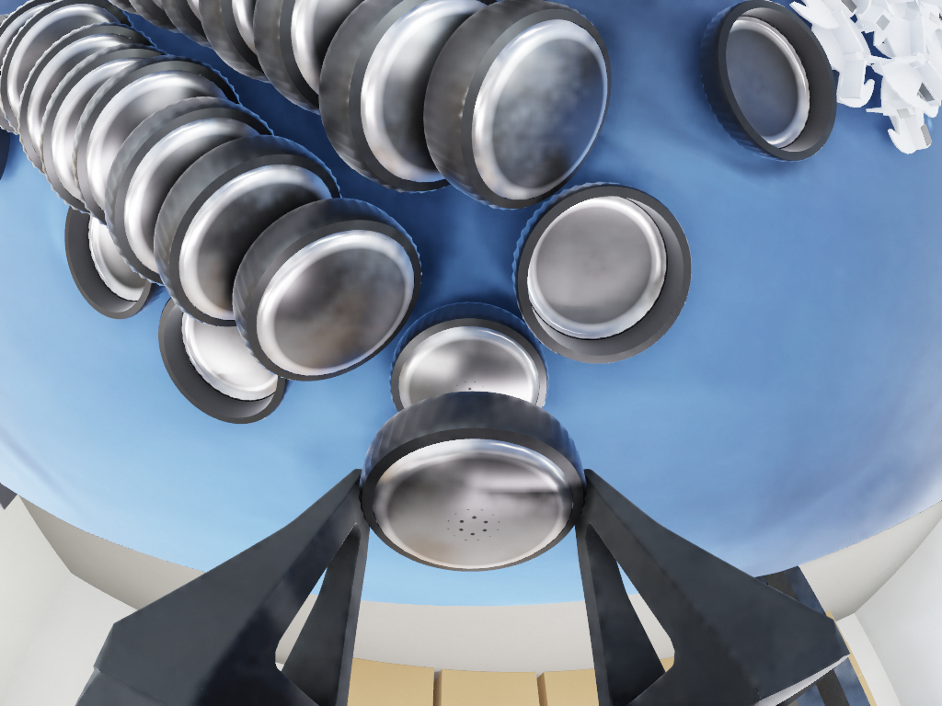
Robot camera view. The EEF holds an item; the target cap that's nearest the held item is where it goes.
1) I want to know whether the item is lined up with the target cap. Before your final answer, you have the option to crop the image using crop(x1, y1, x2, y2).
crop(280, 270, 630, 620)
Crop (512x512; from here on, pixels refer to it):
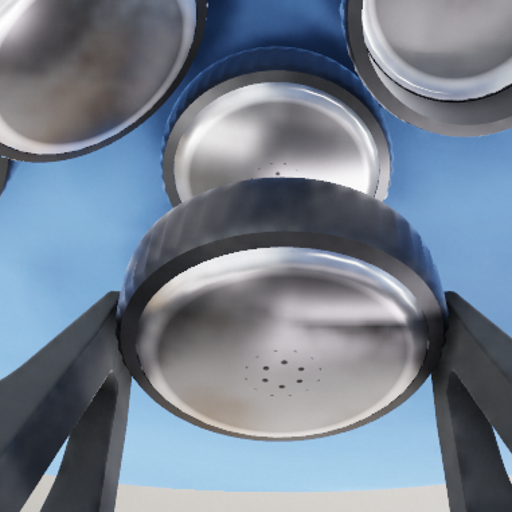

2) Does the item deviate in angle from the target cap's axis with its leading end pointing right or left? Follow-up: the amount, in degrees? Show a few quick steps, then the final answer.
Leading end at (281, 305)
10 mm back along its center line: (282, 345)
If it were straight, that would be at (282, 345)
The difference has a component of 0.0 px left
At about 5.89 px/mm, that's 0.0 / 5.89 = 0.0 mm
Its back end leans asin(0.0 / 10) = 0° that way
Answer: 0 degrees

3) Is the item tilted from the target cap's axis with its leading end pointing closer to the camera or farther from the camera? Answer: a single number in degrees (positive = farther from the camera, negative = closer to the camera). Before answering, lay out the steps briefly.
If it were straight, the item would be seen about 44° from end-on
It's seen about 45° from end-on
Its back end leans 45 - 44 = 1° farther from the camera, so its leading end points closer to the camera
Answer: -1

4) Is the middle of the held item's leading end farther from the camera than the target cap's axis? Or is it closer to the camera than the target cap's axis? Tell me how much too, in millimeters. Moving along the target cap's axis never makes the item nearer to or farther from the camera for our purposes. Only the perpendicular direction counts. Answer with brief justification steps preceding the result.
Leading end at (281, 305), target cap at (276, 185)
Gap along the axis ≈ 37.5 mm
Pushed straight on, it lands at (278, 192)
Its miss has a component of 6.6 px farther from the camera
Scale that way ≈ 3.59 px/mm
Offset = 6.6 / 3.59 = 1.8 mm
Answer: 1.8 mm farther
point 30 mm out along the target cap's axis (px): (278, 270)
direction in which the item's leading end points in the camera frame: [-0.01, -0.46, 0.89]
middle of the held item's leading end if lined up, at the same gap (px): (279, 297)
